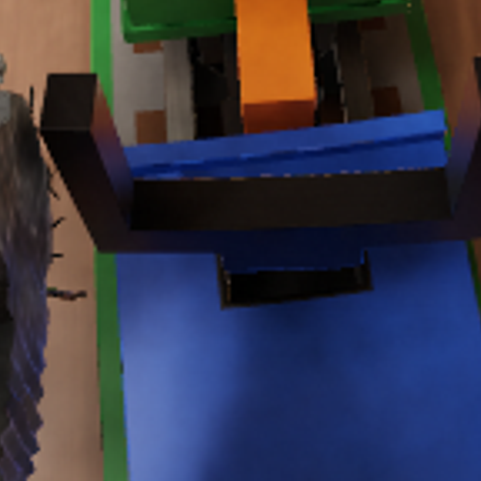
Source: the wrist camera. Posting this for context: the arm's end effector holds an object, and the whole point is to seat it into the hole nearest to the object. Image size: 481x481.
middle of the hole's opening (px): (292, 265)
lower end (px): (292, 250)
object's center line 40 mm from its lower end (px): (286, 110)

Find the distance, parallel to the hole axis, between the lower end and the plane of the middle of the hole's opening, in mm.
Hard to tell when looking along the axis: roughly 0 to 12 mm. A look from the side would help.
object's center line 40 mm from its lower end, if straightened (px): (296, 157)
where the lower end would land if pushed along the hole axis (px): (291, 265)

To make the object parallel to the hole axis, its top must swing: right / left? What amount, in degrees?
right, 1 degree

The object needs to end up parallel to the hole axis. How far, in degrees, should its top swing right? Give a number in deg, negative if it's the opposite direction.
+1

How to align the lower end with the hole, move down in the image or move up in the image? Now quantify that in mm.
0.0 mm

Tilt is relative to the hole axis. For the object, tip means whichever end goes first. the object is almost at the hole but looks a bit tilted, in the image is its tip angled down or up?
its tip is angled down.

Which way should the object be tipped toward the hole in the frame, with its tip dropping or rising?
rising

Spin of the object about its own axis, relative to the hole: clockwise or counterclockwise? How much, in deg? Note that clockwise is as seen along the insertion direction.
clockwise, 5 degrees

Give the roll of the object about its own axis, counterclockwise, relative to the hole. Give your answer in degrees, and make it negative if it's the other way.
-5
